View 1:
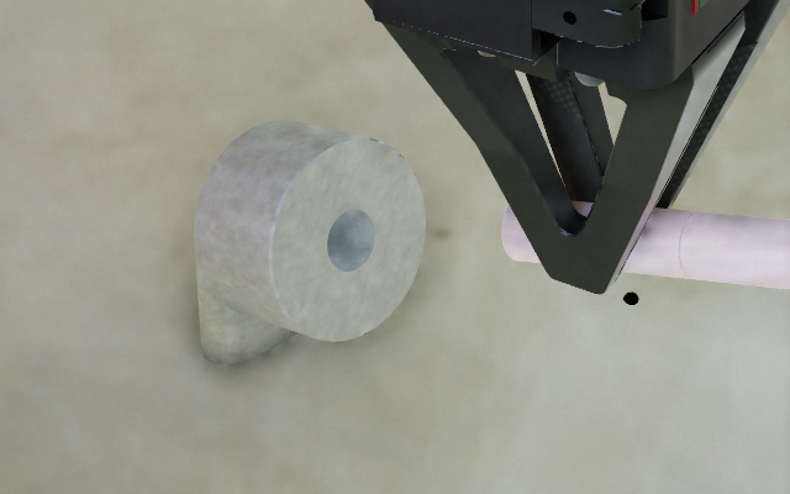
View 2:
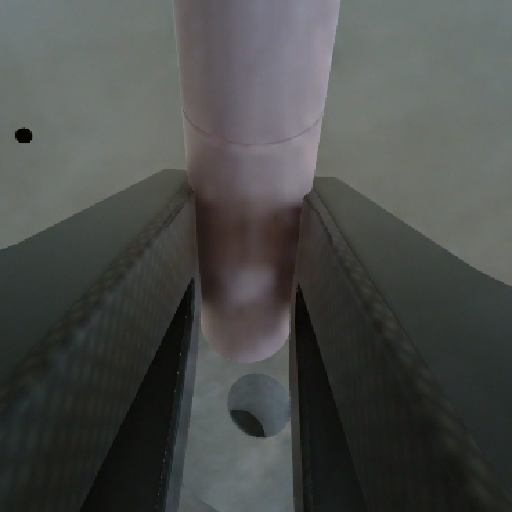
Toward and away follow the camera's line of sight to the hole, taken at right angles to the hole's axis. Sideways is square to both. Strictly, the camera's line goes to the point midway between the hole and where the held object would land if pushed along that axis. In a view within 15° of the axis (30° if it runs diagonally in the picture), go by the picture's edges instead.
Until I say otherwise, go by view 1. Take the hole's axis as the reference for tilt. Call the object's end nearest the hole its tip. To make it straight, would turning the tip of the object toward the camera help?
No

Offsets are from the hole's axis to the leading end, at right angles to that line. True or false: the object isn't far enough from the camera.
False

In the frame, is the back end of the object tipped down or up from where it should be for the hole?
up

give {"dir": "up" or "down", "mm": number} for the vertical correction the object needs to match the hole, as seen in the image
{"dir": "down", "mm": 11.5}
